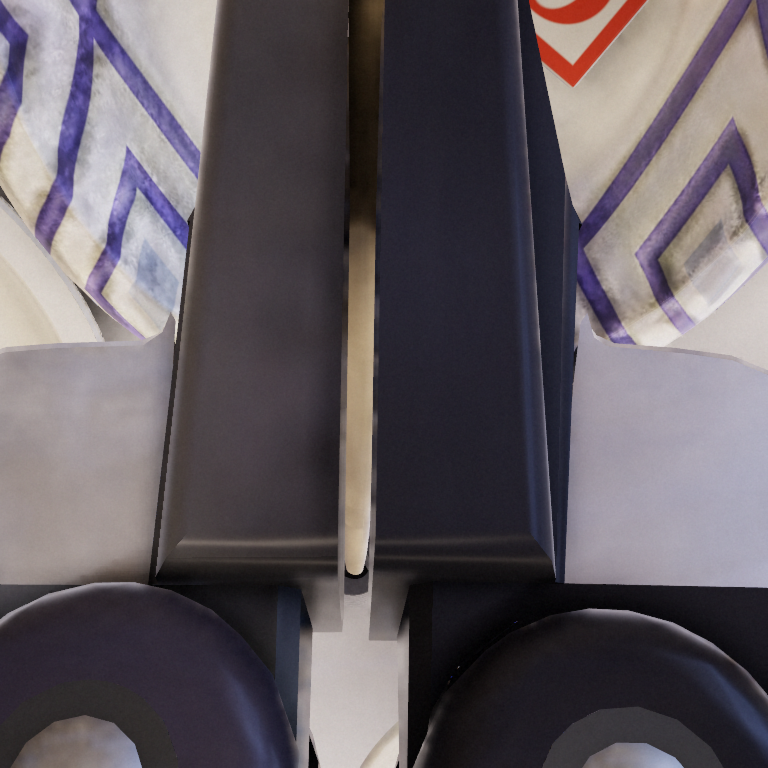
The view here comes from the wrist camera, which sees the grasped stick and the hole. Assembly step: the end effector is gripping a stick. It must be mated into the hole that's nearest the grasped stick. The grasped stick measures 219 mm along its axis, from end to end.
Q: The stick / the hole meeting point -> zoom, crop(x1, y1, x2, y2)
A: crop(300, 520, 400, 620)
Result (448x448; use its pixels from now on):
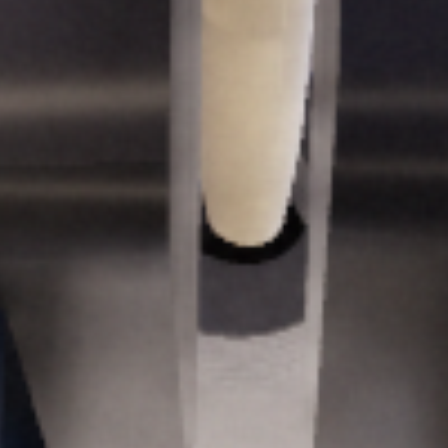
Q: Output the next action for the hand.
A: Shift the stick 2 mm toward the top of the picture. Then push it straight in.
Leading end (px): (245, 215)
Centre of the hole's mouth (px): (239, 194)
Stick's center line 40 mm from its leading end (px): (251, 53)
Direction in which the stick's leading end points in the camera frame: [-0.04, 0.37, 0.93]
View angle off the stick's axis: 10°
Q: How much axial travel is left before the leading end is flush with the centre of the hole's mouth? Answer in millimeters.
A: Can't tell exactly from nearly end-on: probably 3 to 26 mm. A look from the side would settle it.
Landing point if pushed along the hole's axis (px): (244, 238)
